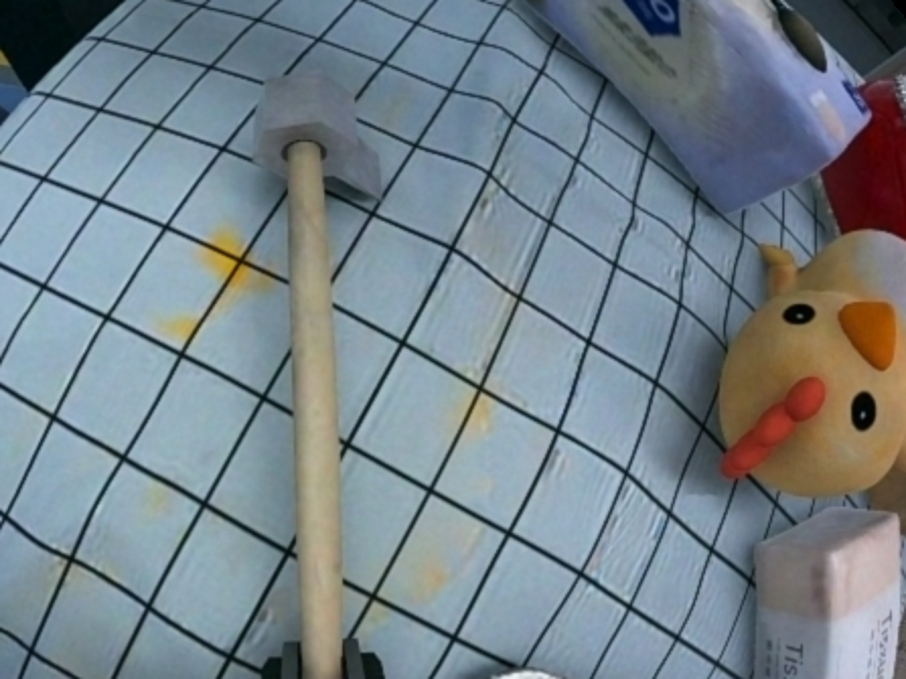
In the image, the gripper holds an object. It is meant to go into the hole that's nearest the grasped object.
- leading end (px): [304, 148]
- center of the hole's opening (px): [303, 153]
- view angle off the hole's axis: 51.8°
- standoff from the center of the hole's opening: 0.1 mm
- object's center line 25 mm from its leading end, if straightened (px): [304, 201]
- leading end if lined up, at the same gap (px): [303, 153]
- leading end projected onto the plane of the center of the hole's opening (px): [304, 148]

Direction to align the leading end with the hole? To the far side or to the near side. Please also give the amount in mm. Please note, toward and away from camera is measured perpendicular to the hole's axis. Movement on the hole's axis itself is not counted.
3.4 mm to the far side

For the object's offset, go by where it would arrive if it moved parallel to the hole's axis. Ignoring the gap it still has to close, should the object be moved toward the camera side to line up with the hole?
No

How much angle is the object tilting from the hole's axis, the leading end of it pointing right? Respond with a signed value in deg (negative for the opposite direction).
-1.3

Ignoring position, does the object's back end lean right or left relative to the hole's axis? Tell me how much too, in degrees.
1.3° right

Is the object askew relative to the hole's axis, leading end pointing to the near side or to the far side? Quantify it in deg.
1.1° to the near side

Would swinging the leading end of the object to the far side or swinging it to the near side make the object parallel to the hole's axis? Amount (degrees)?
1.1° to the far side
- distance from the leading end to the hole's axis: 3.4 mm
